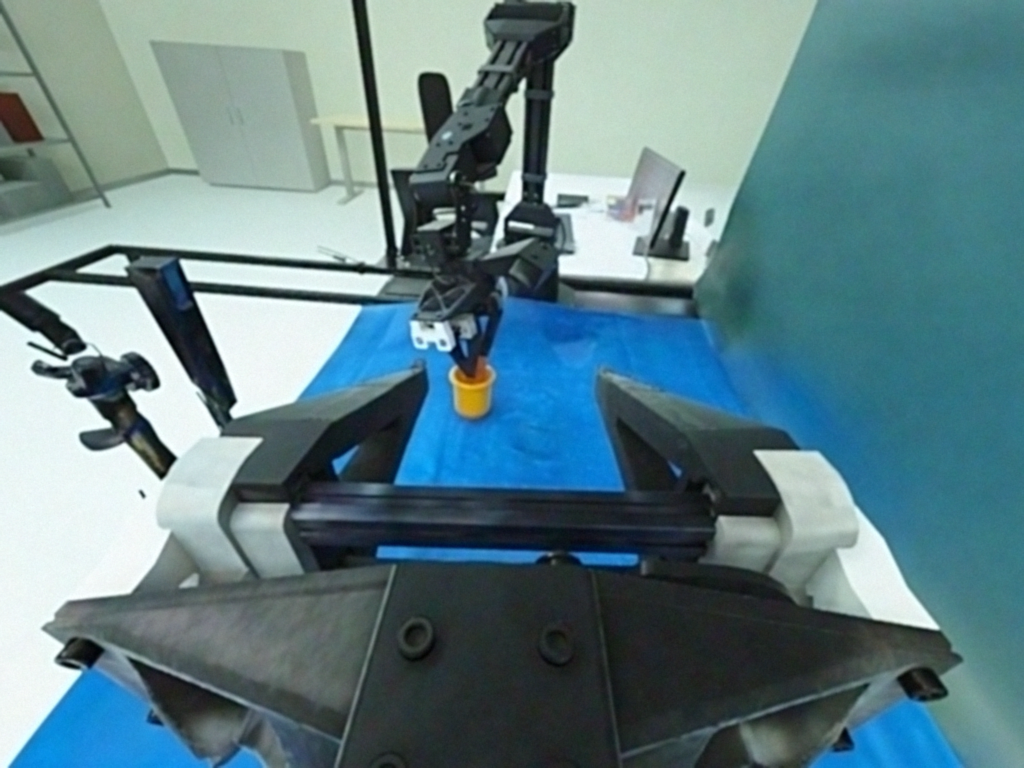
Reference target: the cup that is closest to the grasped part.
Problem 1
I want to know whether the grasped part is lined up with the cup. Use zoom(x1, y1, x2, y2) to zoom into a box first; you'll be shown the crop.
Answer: zoom(420, 340, 520, 440)
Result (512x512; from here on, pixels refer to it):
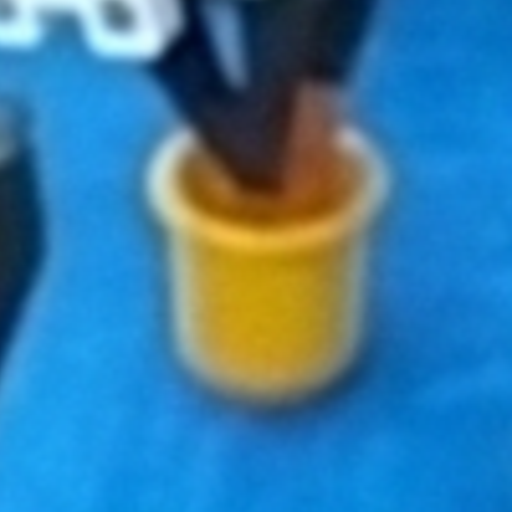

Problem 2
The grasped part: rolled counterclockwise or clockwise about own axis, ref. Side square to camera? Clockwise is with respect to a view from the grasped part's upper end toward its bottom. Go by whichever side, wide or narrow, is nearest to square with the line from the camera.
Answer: Clockwise

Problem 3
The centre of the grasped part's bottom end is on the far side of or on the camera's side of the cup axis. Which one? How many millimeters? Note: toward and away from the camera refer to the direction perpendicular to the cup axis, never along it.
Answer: Can't tell exactly from this view: probably between 12.0 mm to the camera's side and 2.0 mm to the camera's side. A closer look or another angle would help.

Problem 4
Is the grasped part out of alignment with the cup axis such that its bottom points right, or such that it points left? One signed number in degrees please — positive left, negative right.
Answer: 4
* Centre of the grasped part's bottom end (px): (280, 185)
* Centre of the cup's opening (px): (269, 174)
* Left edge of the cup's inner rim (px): (172, 174)
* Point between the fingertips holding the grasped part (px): (287, 152)
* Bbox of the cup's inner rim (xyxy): [173, 119, 364, 233]
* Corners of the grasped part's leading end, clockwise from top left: (248, 149), (338, 168), (313, 223), (220, 203)
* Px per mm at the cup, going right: 3.8
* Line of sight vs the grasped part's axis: 53 deg
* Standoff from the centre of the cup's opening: 1.2 mm
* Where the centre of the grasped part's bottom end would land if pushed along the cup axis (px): (280, 189)
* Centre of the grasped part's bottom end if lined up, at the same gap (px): (269, 170)
